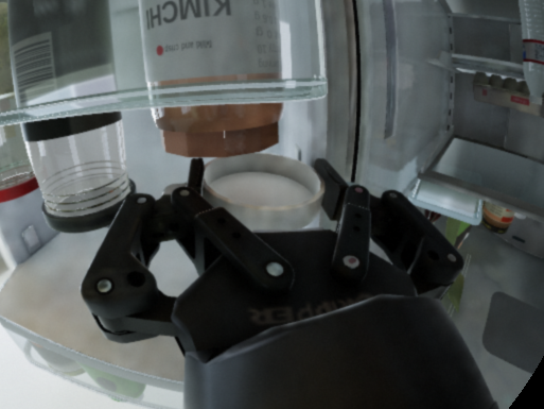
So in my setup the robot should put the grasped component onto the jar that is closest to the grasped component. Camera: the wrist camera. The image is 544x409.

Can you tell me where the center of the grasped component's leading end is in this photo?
(262, 174)
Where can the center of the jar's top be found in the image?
(220, 139)
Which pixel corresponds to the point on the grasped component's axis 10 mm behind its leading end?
(261, 189)
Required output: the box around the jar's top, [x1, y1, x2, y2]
[162, 127, 278, 157]
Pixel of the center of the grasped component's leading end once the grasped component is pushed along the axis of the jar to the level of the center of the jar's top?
(262, 138)
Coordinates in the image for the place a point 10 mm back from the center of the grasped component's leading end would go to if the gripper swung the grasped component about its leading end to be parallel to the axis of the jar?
(262, 190)
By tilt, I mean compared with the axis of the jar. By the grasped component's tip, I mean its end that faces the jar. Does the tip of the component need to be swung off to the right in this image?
No.
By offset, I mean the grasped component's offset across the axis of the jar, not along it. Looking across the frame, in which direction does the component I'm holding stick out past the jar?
To the right.
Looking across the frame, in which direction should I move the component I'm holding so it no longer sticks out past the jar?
To the left.
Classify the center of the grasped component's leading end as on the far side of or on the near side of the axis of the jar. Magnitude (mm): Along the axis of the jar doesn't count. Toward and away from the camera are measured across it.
Unclear from this view: probably between 7 mm to the near side and 3 mm to the far side. I'd look again from closer, or from another side.
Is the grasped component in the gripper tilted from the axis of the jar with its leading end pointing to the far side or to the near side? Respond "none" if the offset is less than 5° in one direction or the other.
none
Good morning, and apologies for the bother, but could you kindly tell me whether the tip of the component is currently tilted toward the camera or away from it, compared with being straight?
Toward
